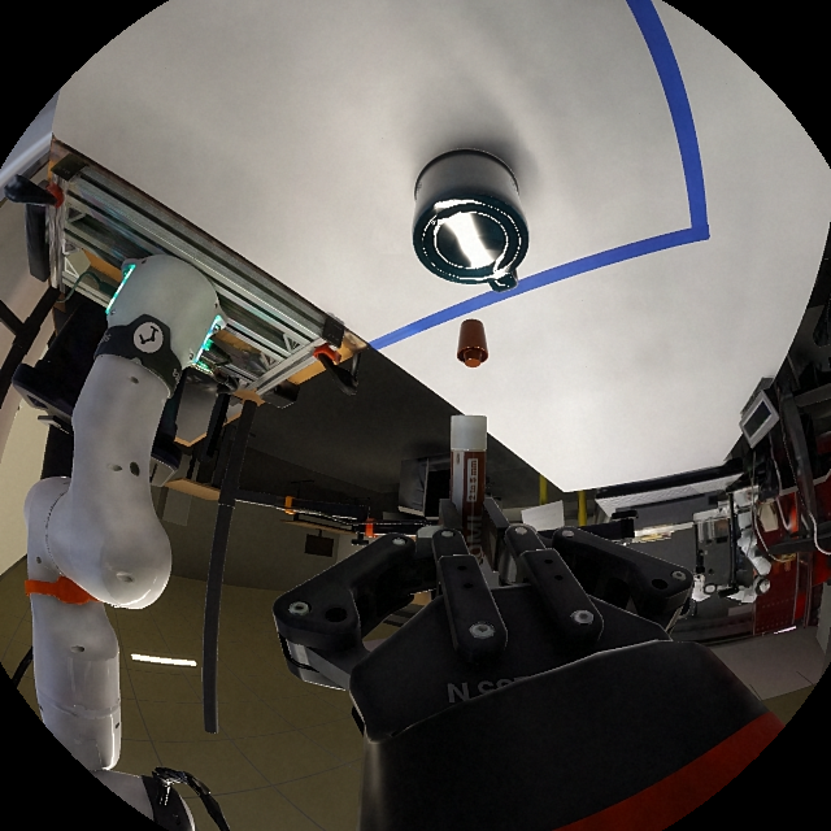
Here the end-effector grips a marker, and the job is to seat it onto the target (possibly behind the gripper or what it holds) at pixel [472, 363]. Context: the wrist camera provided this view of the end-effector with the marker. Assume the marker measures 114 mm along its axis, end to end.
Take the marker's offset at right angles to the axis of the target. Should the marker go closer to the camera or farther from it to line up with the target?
Farther

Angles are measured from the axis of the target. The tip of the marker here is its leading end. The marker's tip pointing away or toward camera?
toward

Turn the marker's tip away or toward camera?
away

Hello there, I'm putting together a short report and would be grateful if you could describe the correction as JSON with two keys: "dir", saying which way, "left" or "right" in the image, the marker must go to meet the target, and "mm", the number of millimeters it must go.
{"dir": "right", "mm": 2}

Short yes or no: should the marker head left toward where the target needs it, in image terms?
No
